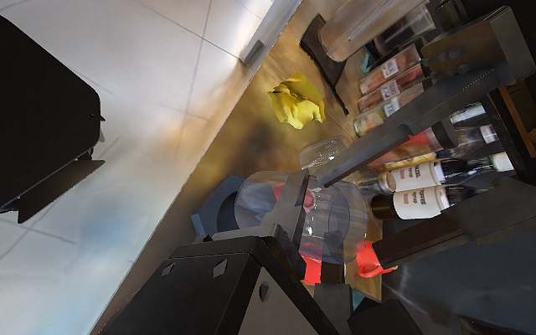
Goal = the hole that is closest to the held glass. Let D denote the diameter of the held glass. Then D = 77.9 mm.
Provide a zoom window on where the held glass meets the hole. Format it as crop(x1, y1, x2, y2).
crop(170, 100, 390, 320)
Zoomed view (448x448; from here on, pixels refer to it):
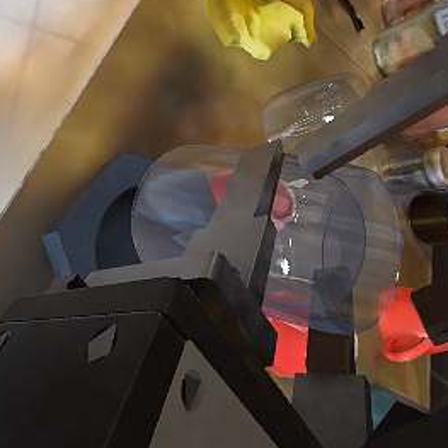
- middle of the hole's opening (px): (158,245)
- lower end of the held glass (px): (192,213)
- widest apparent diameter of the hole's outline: 134 px
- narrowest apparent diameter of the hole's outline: 115 px
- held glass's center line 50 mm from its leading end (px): (255,226)
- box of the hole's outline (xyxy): [95, 182, 211, 316]
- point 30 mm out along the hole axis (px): (182,243)
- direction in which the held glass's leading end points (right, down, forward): [-0.60, 0.04, 0.80]
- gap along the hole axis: 35.5 mm
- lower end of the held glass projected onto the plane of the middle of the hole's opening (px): (162,219)
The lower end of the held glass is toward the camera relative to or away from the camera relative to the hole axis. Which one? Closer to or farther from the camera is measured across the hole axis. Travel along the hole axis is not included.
away
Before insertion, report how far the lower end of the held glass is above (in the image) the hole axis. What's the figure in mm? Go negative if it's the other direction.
15.4
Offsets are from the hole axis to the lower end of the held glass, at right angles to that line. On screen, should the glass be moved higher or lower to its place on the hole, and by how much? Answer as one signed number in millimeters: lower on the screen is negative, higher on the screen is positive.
-15.4 mm
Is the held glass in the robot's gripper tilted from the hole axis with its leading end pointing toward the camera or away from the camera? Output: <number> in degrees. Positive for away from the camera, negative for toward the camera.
-2
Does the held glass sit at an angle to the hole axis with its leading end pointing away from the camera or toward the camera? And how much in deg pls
toward, 2°
